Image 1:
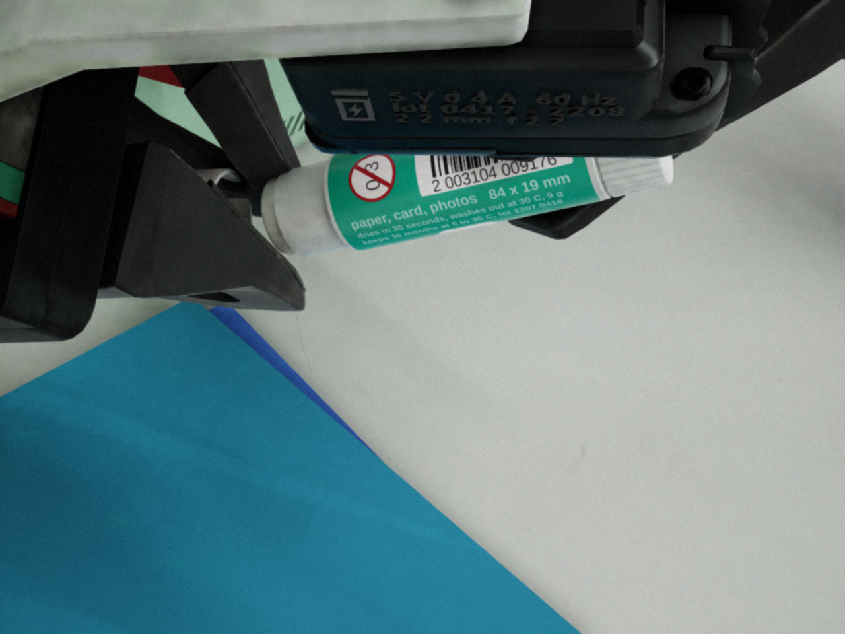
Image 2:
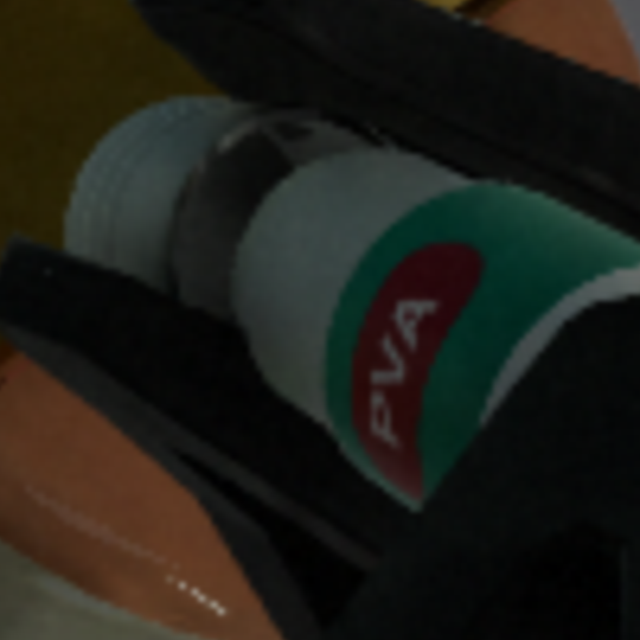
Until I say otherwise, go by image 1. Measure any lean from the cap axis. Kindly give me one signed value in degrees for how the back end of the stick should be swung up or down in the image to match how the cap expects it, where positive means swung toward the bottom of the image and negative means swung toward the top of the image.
+11°
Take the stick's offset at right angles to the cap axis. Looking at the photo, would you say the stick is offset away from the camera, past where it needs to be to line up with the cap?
Yes
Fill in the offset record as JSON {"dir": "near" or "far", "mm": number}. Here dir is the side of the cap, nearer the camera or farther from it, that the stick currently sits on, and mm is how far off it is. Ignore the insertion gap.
{"dir": "far", "mm": 1.7}
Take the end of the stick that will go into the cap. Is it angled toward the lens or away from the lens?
Away from the lens
